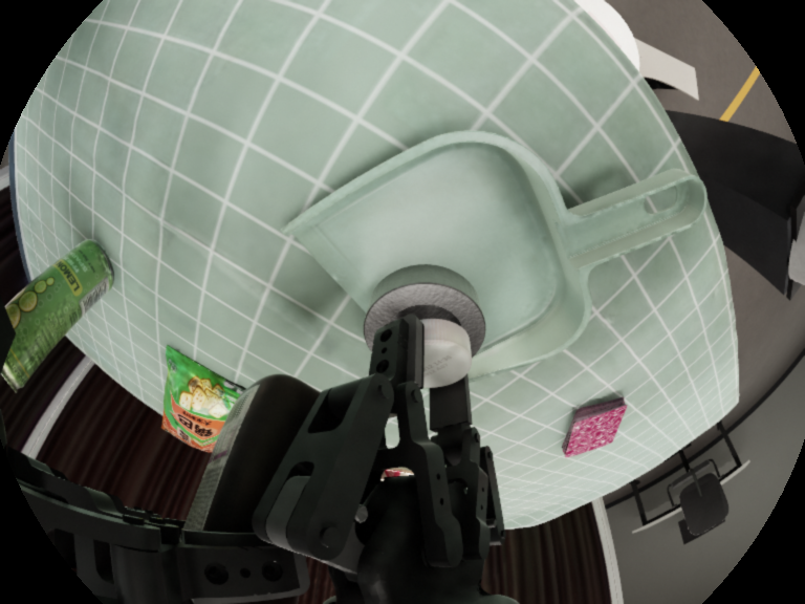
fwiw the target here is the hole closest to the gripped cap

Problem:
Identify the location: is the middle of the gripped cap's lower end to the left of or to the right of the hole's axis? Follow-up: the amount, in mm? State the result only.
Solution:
Right, 3.5 mm
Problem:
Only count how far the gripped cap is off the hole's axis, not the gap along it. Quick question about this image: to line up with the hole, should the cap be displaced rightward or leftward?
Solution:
It should be displaced leftward.
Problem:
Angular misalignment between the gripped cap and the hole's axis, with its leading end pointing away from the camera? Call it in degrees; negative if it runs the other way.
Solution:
-8
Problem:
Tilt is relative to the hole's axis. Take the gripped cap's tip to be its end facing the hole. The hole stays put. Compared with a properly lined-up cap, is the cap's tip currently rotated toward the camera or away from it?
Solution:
The tip is rotated 8° toward the camera.
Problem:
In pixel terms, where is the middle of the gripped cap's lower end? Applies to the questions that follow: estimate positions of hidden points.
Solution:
[431, 344]
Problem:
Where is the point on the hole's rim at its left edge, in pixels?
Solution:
[386, 336]
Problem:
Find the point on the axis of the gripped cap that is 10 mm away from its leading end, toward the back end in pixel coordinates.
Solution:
[431, 359]
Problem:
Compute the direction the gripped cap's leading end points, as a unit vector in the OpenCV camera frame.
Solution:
[0.04, -0.69, 0.72]
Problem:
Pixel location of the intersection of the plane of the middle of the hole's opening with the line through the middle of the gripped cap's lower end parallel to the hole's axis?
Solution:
[430, 335]
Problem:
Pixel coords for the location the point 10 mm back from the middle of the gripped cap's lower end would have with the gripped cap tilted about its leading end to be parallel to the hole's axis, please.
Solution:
[431, 357]
